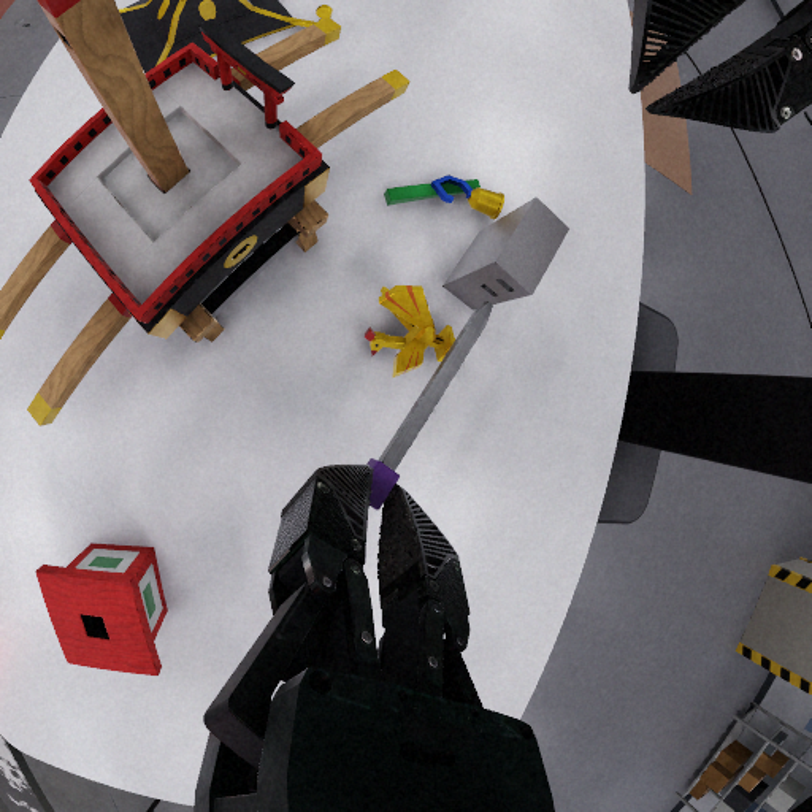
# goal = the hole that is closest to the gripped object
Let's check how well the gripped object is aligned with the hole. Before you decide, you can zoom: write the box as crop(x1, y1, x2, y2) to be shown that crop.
crop(430, 230, 590, 390)
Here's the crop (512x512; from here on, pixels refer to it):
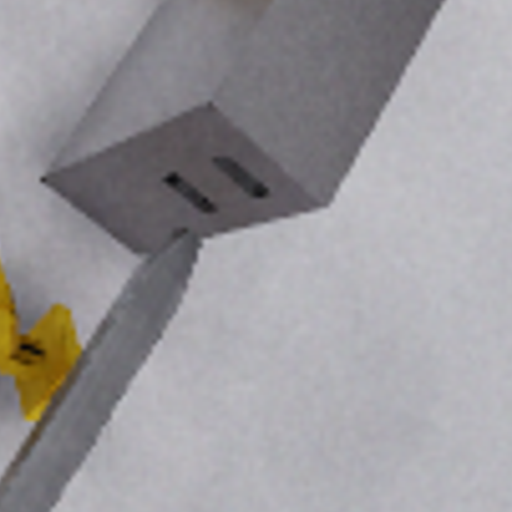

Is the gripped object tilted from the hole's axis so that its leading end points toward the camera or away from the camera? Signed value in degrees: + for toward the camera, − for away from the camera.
-9

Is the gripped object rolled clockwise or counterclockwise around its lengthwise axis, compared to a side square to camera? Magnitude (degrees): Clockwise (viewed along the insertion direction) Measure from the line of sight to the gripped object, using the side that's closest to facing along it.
Unclear from this view: probably between 59° clockwise and 15° clockwise. I'd look again from closer, or from another side.

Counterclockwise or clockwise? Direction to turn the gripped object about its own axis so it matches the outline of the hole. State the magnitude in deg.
Can't tell exactly from this view: probably between 19° clockwise and 26° counterclockwise. A closer look or another angle would help.

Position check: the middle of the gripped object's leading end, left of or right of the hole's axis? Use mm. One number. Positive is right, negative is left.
4.1

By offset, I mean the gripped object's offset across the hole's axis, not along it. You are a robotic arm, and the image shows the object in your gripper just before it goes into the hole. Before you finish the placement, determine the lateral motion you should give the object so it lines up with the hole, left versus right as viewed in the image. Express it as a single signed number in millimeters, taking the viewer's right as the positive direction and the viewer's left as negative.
-4.1 mm

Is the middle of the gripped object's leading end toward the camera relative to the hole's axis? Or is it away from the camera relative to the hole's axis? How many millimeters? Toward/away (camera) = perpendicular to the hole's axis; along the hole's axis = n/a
Can't tell exactly from this view: probably between 5.0 mm toward and 6.0 mm away. A closer look or another angle would help.

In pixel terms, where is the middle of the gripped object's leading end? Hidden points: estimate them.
(189, 235)

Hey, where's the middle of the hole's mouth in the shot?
(190, 193)

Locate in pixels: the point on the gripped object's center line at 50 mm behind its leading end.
(59, 442)

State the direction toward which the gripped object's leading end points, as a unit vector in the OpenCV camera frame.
[0.53, -0.82, 0.23]

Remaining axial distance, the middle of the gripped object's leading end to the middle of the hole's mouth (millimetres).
8.2 mm

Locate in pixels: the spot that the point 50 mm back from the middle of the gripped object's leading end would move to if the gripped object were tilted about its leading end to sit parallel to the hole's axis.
(54, 453)

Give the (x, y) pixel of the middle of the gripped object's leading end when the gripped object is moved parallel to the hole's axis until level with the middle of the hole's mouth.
(210, 201)

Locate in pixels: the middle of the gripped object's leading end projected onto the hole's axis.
(169, 226)
